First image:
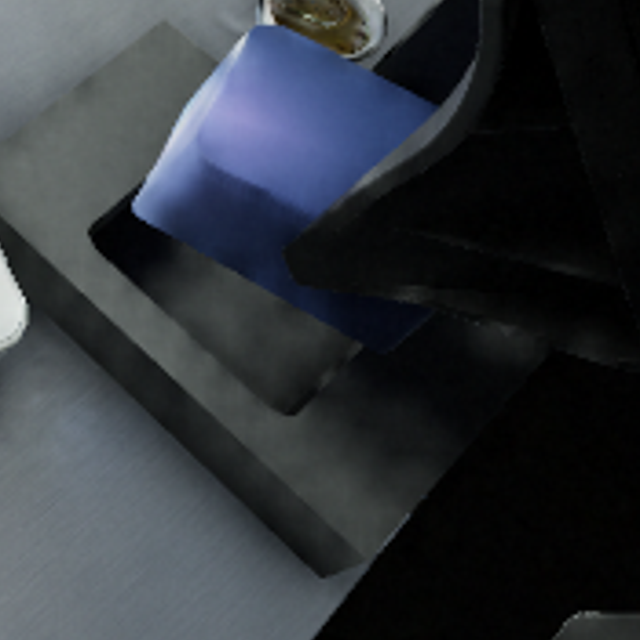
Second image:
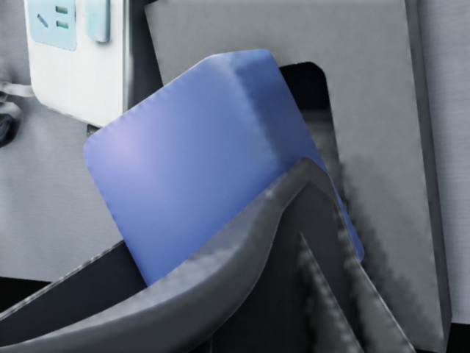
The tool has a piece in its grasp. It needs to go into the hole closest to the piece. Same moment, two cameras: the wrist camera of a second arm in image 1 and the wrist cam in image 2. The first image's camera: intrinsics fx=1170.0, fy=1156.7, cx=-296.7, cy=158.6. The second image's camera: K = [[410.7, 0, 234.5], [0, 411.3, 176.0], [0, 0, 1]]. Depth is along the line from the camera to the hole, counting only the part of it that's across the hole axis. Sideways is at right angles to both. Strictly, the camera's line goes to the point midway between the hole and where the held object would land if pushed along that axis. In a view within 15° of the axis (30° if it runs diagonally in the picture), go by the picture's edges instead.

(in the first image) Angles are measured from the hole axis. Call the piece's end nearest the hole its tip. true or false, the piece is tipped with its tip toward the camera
true
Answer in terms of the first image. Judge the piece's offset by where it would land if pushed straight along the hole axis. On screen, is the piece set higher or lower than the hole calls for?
higher
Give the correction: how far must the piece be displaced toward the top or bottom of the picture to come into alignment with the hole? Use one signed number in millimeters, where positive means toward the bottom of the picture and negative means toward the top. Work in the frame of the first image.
+2.1 mm
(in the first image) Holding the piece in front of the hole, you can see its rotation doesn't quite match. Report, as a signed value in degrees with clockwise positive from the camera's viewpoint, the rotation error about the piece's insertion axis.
-16 degrees
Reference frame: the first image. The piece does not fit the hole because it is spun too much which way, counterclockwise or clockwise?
counterclockwise
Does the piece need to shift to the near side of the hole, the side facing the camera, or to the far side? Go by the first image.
near
